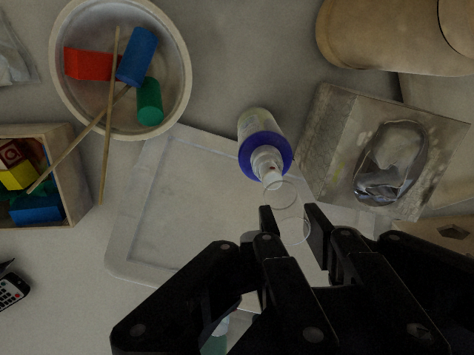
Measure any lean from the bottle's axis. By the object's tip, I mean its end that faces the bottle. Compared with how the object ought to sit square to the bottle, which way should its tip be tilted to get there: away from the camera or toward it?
Away from the camera
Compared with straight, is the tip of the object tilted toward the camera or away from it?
The tip is tilted 6° toward the camera.
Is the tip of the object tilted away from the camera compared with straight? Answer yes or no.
no
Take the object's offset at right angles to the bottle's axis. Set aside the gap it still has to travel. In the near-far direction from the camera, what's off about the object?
It's too near the camera.
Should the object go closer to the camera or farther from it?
Farther
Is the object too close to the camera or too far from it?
Too close
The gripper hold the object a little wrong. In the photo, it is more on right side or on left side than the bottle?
Right side
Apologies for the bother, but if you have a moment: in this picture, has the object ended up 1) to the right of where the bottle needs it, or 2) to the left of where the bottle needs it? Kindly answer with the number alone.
1
